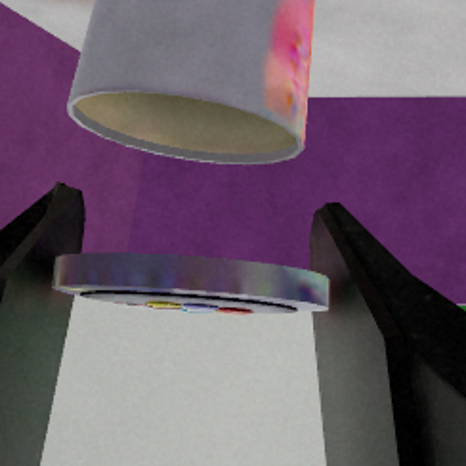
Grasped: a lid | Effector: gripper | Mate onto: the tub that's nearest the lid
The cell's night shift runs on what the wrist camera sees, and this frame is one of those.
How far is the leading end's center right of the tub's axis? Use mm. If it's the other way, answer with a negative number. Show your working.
Leading end at (189, 271), tub at (183, 132)
Gap along the axis ≈ 24.8 mm
Pushed straight on, it lands at (211, 136)
Its miss has a component of 28.0 px right
Scale that way ≈ 5.44 px/mm
Offset = 28.0 / 5.44 = 5.1 mm
So: +5.1

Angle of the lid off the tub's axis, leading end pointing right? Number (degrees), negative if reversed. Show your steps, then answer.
Leading end at (189, 271)
10 mm back along its center line: (186, 330)
If it were straight, that would be at (180, 329)
The difference has a component of 5.7 px right
At about 5.84 px/mm, that's 5.7 / 5.84 = 1.0 mm
Its back end leans asin(1.0 / 10) = 6° that way, so its leading end points left
So: -6

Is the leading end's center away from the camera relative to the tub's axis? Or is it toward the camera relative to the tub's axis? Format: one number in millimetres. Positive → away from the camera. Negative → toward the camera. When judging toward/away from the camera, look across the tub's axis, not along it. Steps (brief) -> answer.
Leading end at (189, 271), tub at (183, 132)
Gap along the axis ≈ 24.8 mm
Pushed straight on, it lands at (211, 136)
Its miss has a component of 0.0 px toward the camera
Scale that way ≈ 1.41 px/mm
Offset = 0.0 / 1.41 = 0.0 mm
So: 0.0

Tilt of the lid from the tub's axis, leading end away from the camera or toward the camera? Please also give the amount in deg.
1° away

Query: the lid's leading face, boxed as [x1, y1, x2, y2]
[54, 252, 328, 285]

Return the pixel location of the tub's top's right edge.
(260, 144)

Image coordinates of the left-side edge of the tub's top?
(108, 119)

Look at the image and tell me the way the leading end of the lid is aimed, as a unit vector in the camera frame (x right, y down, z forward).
[0.07, -0.96, 0.28]

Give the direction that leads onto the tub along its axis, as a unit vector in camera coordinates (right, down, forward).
[0.17, -0.95, 0.26]

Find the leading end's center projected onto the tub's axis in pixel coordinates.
(161, 266)
